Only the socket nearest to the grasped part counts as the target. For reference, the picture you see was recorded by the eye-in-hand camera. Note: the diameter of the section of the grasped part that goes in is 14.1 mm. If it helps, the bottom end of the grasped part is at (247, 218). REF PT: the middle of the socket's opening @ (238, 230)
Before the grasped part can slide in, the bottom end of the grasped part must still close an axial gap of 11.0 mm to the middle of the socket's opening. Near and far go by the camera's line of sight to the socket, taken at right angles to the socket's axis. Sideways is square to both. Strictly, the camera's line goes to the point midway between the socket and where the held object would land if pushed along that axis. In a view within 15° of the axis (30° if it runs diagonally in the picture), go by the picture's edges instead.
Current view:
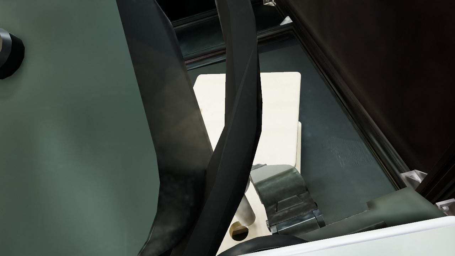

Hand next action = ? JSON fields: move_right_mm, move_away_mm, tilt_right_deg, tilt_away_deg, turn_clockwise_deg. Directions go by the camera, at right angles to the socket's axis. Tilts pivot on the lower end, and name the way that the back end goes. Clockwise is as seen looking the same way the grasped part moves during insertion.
{"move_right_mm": -10.9, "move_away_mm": -1.4, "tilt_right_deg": 4, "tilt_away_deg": -14, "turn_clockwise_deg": 0}
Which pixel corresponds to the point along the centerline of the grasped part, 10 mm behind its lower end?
(243, 212)
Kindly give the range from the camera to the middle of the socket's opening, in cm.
23.8 cm
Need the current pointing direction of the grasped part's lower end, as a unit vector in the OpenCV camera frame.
[0.36, 0.73, 0.59]
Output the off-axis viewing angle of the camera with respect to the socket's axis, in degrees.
20°
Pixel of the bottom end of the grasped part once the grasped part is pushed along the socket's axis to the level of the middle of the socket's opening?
(249, 223)
